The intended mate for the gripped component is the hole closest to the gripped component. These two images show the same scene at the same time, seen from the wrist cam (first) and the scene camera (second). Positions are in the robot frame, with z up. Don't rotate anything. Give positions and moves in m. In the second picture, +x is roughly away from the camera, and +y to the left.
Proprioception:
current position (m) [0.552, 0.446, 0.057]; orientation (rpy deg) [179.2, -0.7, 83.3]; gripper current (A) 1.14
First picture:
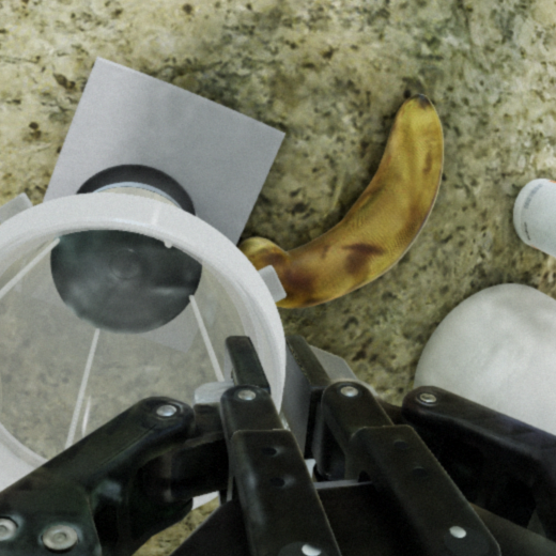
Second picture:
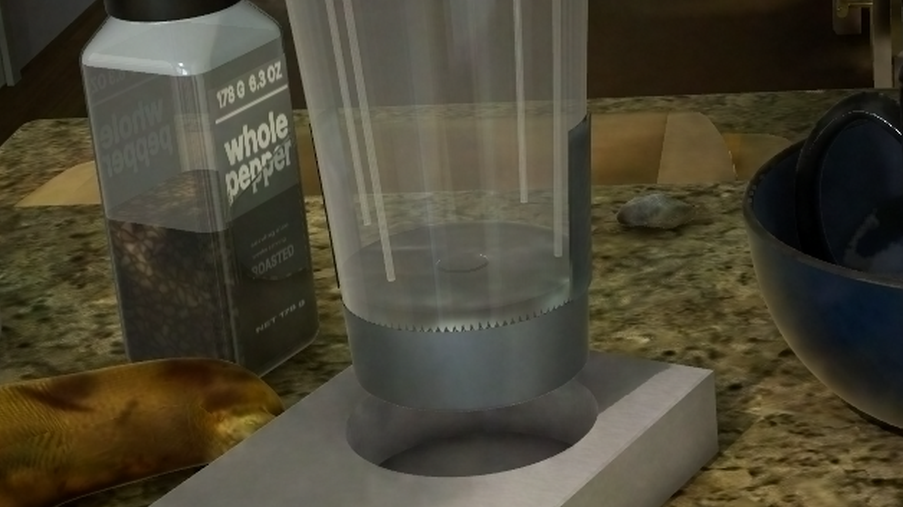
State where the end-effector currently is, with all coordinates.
[0.552, 0.446, 0.057]
